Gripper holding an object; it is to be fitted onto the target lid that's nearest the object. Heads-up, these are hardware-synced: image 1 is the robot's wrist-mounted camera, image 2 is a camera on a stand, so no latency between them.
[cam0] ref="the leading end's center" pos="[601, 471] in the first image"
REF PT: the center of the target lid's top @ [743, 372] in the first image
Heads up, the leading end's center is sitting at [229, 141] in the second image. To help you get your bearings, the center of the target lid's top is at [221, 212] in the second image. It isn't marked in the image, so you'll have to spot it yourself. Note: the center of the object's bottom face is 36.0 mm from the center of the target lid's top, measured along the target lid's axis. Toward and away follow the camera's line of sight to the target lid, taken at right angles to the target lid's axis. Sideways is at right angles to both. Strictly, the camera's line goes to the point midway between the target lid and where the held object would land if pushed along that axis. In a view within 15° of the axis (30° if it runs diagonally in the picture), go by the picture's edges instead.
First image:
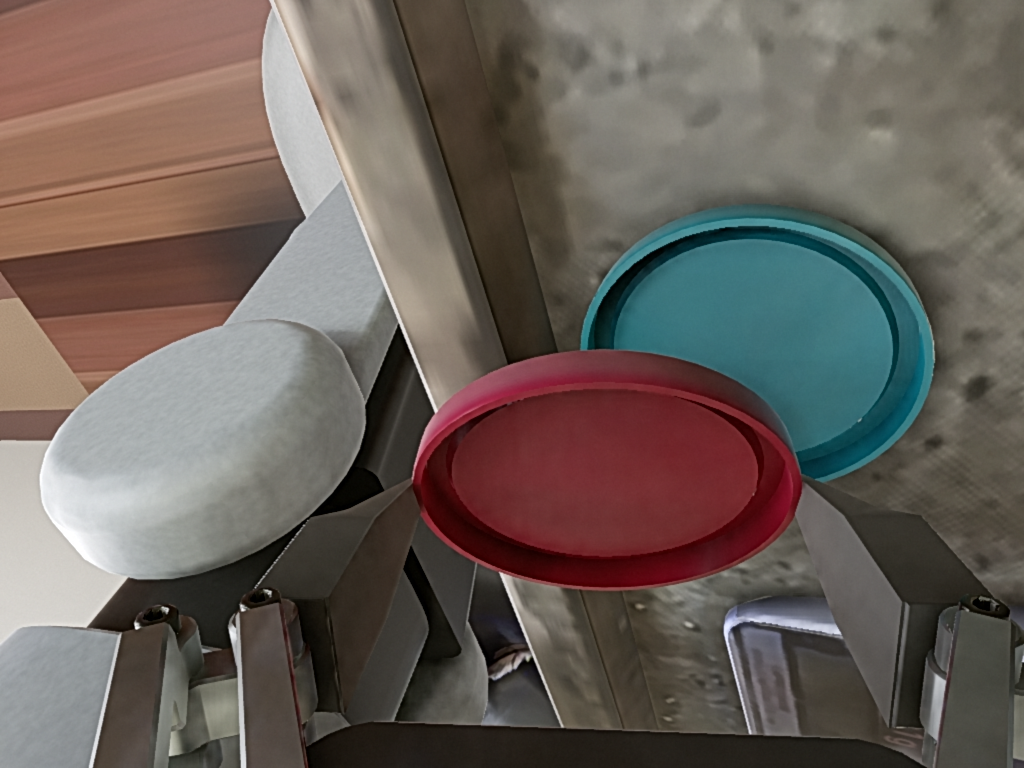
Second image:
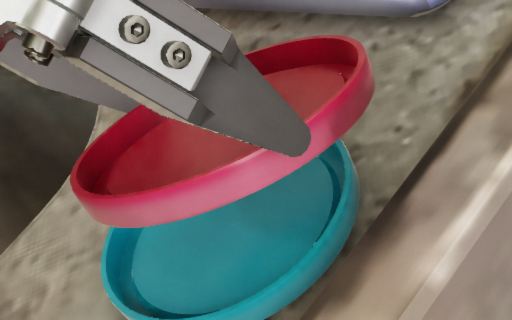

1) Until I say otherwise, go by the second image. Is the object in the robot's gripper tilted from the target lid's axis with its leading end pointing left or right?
left
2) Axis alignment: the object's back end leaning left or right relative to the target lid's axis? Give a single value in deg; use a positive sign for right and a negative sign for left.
7
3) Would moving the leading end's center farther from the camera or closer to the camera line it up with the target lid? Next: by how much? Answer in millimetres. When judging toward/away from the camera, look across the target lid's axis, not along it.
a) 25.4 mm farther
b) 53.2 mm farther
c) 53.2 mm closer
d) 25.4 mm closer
a
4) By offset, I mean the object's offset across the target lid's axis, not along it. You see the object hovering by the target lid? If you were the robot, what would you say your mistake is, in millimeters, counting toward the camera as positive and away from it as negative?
+25.4 mm
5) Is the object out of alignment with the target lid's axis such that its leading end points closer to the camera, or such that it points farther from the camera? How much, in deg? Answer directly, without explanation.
14° closer
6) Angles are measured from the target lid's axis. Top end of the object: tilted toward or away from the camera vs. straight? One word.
away
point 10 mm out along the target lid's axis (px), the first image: [741, 397]
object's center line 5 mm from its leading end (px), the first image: [601, 490]
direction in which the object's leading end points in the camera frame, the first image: [0.07, -0.76, 0.65]
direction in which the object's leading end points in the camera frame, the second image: [0.40, 0.85, 0.34]
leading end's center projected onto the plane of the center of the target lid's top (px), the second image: [288, 233]
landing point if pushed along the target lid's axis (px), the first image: [628, 374]
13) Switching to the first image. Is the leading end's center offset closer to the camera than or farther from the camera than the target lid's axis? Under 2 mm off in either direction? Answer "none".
farther
